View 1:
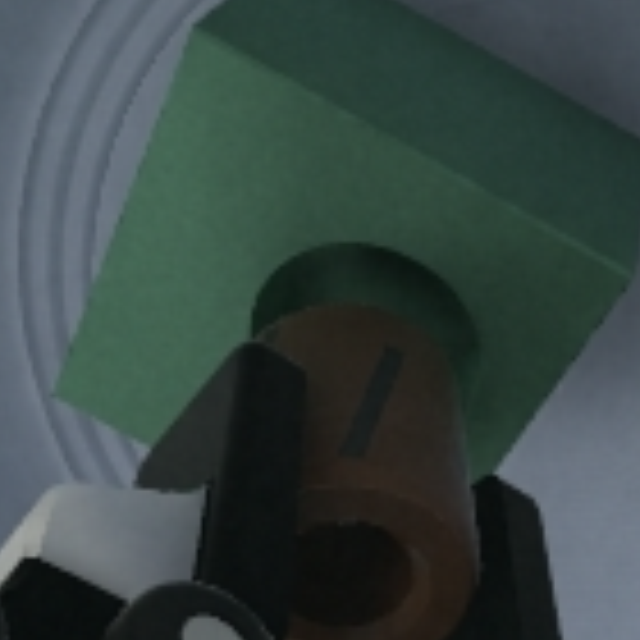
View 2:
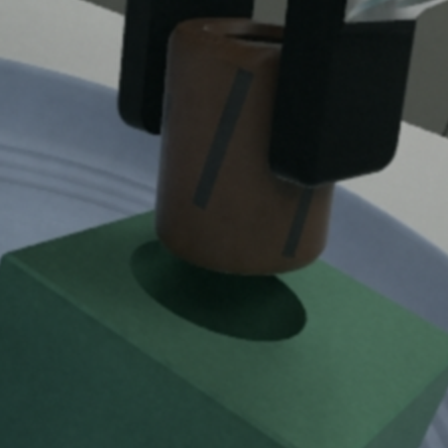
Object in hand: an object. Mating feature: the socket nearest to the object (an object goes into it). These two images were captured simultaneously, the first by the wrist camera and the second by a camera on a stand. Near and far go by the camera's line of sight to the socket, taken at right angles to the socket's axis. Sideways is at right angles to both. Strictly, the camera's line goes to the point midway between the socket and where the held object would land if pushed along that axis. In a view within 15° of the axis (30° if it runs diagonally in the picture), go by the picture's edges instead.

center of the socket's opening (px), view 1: x=363, y=351
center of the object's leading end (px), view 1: x=344, y=393
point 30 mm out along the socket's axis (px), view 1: x=289, y=507
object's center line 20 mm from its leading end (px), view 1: x=343, y=506
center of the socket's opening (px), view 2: x=219, y=286
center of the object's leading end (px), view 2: x=239, y=243
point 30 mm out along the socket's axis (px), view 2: x=291, y=103
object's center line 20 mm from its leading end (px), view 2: x=253, y=112
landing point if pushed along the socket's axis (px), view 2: x=223, y=283
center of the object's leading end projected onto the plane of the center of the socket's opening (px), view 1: x=359, y=361
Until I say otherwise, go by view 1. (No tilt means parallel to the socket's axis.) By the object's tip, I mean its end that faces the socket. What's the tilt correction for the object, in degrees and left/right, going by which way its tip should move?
14° right
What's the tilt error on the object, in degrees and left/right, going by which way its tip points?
14° left
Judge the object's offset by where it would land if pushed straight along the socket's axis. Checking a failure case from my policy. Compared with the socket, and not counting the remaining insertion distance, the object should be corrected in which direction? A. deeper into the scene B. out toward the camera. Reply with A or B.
B
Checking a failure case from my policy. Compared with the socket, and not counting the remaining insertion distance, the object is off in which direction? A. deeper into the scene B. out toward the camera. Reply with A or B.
A
